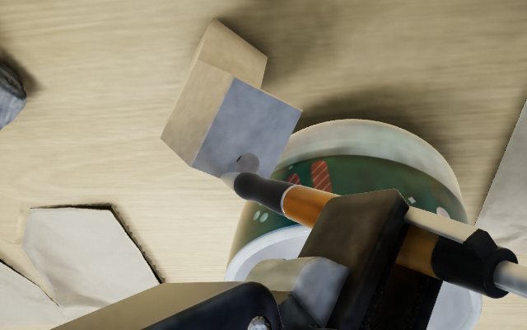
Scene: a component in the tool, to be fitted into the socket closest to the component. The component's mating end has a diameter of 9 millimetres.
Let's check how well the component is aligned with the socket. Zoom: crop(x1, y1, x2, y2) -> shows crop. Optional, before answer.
crop(160, 110, 300, 250)
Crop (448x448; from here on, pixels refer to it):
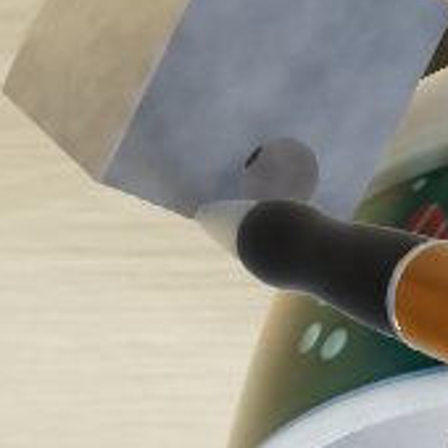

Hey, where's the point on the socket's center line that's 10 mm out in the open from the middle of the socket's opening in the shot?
(313, 202)

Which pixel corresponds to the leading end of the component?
(204, 215)

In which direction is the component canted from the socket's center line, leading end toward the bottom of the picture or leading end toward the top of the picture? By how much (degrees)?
down, 9°

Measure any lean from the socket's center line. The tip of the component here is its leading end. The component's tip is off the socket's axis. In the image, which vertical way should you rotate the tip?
Up

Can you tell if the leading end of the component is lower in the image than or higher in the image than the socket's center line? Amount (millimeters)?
lower, 2.8 mm

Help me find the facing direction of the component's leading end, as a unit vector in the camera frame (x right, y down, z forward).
[-0.49, -0.13, 0.86]

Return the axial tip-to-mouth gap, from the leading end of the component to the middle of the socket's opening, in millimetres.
1.5 mm

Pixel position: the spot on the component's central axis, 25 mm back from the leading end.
(302, 249)

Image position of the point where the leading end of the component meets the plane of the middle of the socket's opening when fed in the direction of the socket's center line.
(199, 211)

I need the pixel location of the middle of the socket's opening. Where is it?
(280, 178)

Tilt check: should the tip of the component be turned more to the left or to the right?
right

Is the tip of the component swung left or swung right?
It's swung left.

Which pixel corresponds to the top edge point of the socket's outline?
(279, 137)
